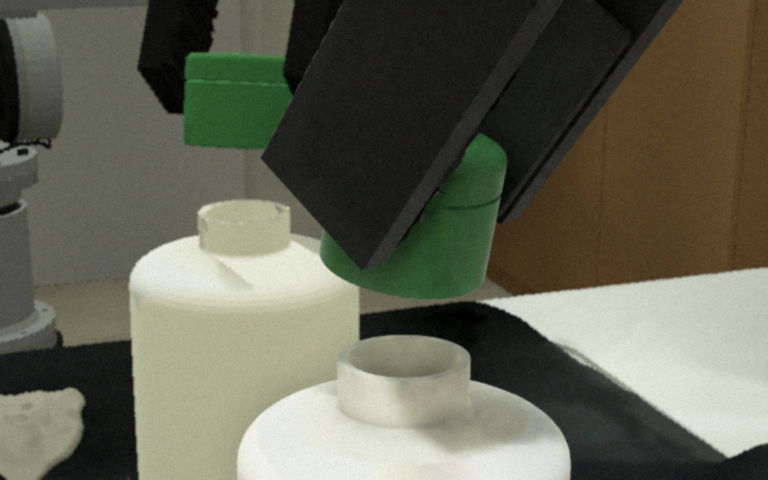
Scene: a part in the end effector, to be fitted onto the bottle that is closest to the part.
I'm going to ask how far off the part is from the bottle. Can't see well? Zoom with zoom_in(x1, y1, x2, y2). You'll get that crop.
zoom_in(270, 160, 520, 410)
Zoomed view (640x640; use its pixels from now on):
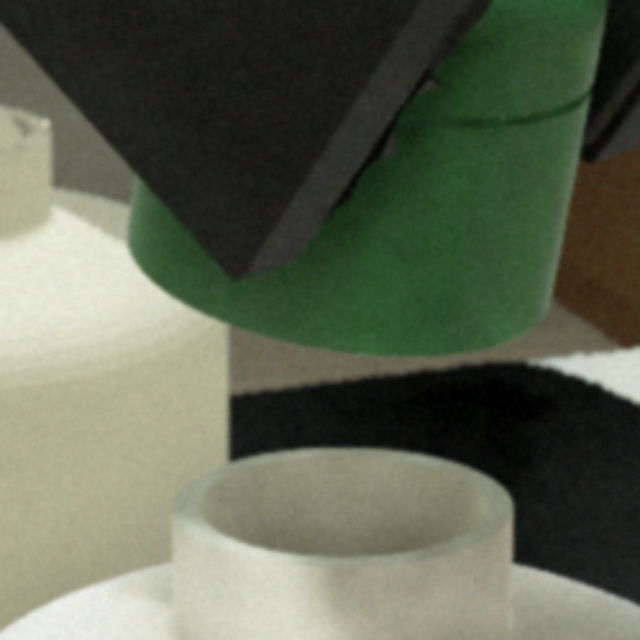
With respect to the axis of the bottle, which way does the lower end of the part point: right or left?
Left
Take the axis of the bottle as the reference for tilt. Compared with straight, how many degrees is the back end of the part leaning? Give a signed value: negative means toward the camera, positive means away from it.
-6°
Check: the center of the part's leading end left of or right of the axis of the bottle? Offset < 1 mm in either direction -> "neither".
neither
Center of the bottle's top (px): (342, 502)
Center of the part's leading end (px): (338, 268)
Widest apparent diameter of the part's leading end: 427 px
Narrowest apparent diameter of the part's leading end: 160 px
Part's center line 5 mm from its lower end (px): (348, 206)
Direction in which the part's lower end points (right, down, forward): [-0.15, 0.92, 0.36]
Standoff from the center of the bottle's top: 18.8 mm
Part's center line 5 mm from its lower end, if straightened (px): (338, 203)
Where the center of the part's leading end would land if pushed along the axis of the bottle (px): (336, 503)
